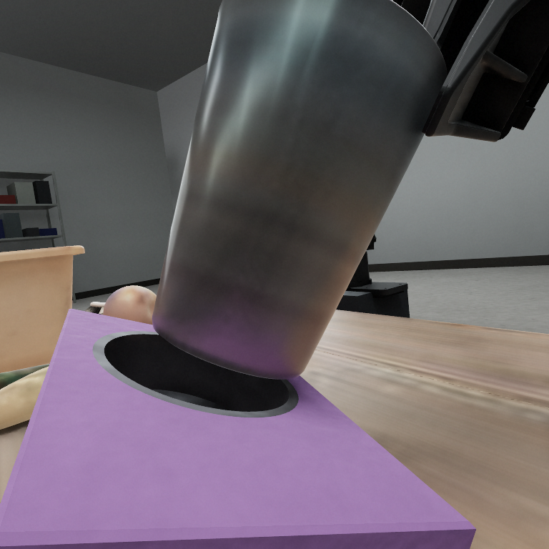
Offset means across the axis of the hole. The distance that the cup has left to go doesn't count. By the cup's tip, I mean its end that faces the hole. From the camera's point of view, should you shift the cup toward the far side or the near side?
The near side
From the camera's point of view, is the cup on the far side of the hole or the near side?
The far side
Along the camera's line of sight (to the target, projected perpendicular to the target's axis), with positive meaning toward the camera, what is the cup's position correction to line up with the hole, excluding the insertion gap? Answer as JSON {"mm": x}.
{"mm": 4.6}
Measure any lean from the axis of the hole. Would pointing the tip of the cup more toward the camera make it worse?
Yes
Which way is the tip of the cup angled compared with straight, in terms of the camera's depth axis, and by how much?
Toward the camera, 2°
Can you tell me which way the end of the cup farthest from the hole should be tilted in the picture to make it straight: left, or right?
Left
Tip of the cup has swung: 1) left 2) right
1
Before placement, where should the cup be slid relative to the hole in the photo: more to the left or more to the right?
It should be slid more to the left.
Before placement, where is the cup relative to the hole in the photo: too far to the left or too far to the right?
It's too far to the right.
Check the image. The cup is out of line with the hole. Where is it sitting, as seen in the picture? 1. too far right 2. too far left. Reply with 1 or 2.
1
